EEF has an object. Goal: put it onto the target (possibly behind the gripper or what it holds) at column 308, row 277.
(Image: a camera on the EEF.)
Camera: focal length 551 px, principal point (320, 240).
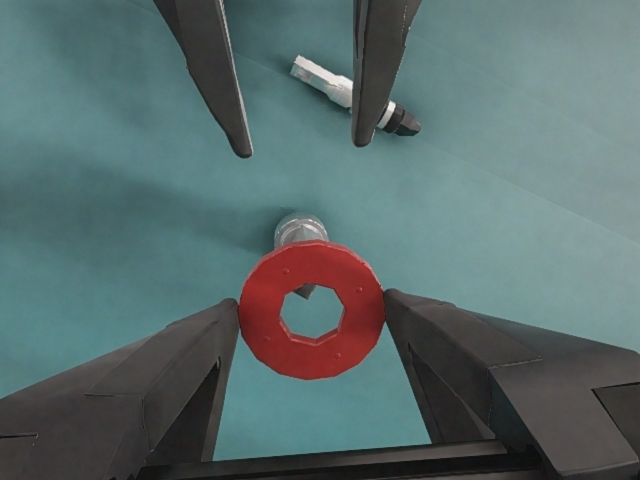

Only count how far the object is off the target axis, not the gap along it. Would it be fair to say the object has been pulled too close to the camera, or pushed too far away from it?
pushed
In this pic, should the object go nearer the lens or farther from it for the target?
Nearer
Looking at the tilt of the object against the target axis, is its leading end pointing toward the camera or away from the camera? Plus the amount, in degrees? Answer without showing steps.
Toward, 1.8°
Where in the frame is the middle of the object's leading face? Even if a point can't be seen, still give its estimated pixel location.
(311, 308)
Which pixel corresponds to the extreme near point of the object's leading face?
(298, 239)
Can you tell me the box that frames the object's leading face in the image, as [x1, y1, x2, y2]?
[240, 239, 382, 371]
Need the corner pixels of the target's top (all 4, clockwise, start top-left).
(308, 253), (329, 265), (307, 299), (287, 288)
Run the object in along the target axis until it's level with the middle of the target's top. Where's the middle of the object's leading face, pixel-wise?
(309, 294)
